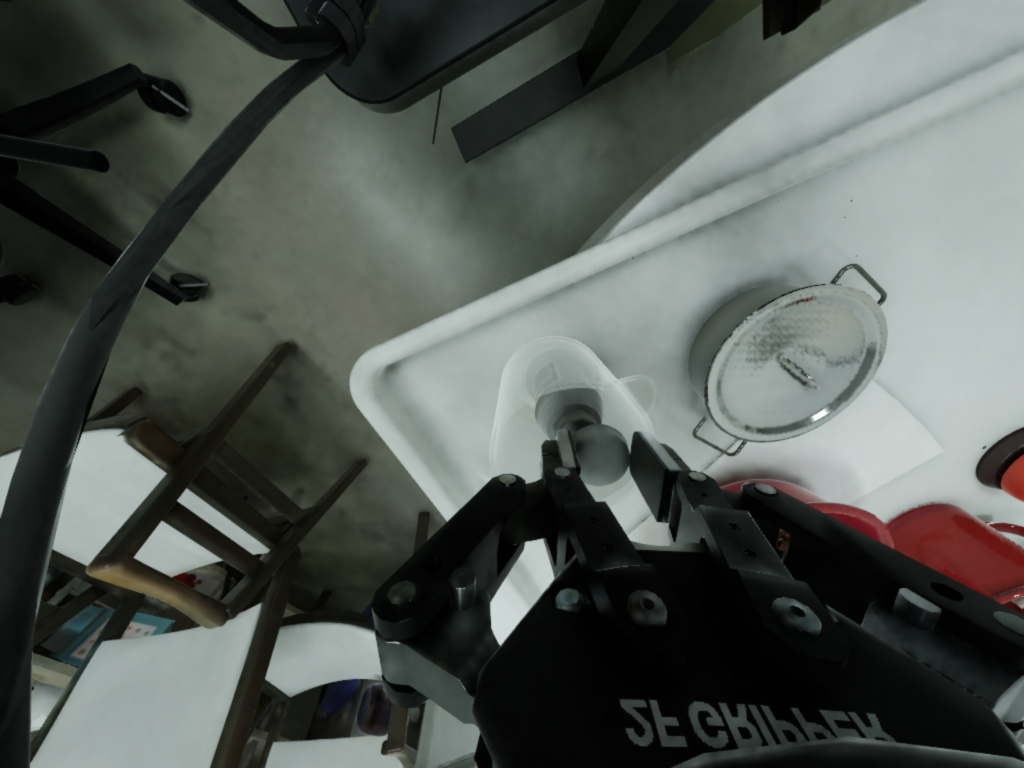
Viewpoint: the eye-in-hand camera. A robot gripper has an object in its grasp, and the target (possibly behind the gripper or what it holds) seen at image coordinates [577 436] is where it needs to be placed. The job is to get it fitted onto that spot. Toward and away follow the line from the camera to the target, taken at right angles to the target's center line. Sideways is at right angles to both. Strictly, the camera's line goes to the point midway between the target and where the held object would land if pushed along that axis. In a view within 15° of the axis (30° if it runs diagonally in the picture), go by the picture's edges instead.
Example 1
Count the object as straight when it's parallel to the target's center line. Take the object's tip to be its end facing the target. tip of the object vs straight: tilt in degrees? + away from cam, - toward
+11.0°
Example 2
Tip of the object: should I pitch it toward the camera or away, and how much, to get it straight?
Toward, 11.0°
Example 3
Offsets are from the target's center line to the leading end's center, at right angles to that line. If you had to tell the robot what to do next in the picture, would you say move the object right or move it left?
I'd say move it left.
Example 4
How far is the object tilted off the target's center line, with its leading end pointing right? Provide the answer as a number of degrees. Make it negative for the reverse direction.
0.1
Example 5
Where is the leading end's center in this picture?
[596, 452]
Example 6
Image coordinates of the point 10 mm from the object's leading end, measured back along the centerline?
[600, 462]
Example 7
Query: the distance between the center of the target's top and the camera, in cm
18.9 cm
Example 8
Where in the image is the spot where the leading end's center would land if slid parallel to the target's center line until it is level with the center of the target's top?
[589, 434]
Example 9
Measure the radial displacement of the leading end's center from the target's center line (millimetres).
6.7 mm
